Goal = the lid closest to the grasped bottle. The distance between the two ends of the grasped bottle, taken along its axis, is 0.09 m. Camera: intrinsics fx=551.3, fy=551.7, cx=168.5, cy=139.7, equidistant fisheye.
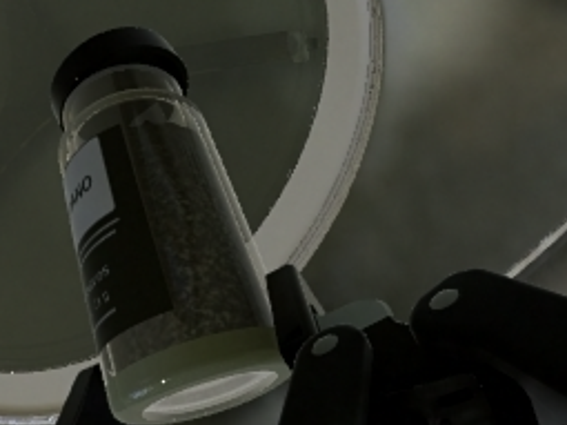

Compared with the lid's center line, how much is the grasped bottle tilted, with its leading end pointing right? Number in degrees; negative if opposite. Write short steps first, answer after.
Leading end at [123, 110]
50 mm back along its center line: [164, 250]
If it were straight, that would be at [199, 236]
The difference has a component of 36.4 px left
At about 3.95 px/mm, that's 36.4 / 3.95 = 9.2 mm
Its rear end leans asin(9.2 / 50) = 11° that way, so its leading end points right
So: 11
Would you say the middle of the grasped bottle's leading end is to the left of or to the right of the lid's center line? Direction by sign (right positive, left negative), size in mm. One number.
-2.1
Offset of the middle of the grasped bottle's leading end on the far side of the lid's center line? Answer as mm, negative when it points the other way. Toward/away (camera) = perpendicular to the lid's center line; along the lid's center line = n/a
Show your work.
Leading end at [123, 110], lid at [126, 104]
Gap along the axis ≈ 5.7 mm
Pushed straight in, it lands at [116, 99]
Its miss has a component of 9.5 px to the near side
Scale that way ≈ 2.15 px/mm
Offset = 9.5 / 2.15 = 4.4 mm
So: -4.4
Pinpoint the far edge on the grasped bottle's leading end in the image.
[143, 144]
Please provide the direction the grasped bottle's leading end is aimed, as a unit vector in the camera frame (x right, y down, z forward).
[-0.26, -0.73, 0.63]
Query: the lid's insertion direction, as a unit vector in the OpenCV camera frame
[-0.43, -0.67, 0.60]
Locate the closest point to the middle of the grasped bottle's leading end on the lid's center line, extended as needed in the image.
[133, 115]
